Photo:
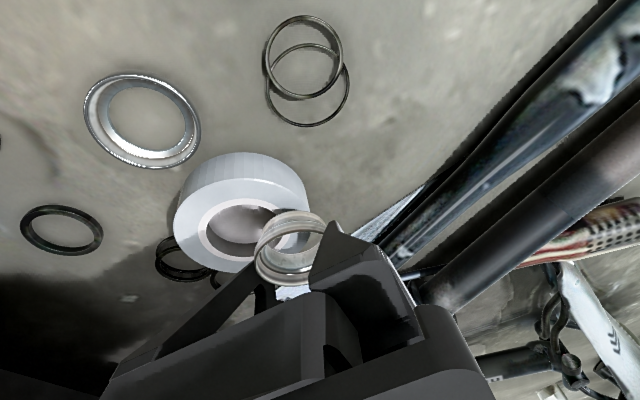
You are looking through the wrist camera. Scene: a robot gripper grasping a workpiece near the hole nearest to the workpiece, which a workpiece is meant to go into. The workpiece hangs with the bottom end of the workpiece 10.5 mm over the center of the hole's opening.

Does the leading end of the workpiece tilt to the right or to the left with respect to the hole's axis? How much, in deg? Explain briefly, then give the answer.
Leading end at (294, 234)
10 mm back along its center line: (296, 249)
If it were straight, that would be at (296, 249)
The difference has a component of 0.0 px to the left
At about 2.03 px/mm, that's 0.0 / 2.03 = 0.0 mm
Its tail end leans asin(0.0 / 10) = 0° that way
Final answer: 0 degrees
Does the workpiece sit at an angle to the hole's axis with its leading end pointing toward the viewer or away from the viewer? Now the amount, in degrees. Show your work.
If it were straight, the workpiece would be seen about 47° from end-on
It's seen about 47° from end-on
Its tail end leans 47 - 47 = 0°
Final answer: 0 degrees
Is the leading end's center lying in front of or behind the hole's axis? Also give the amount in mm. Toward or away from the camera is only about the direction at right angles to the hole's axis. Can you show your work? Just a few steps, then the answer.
Leading end at (294, 234), hole at (245, 232)
Gap along the axis ≈ 10.5 mm
Pushed straight in, it lands at (292, 220)
Its miss has a component of 8.7 px toward the viewer
Scale that way ≈ 1.3 px/mm
Offset = 8.7 / 1.3 = 6.7 mm
Final answer: 6.7 mm in front
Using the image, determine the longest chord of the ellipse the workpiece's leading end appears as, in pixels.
66
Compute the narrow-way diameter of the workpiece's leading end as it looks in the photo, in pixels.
45
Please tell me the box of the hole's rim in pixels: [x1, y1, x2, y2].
[206, 204, 283, 257]
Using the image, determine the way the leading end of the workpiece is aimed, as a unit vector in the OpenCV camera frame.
[-0.17, -0.64, 0.75]
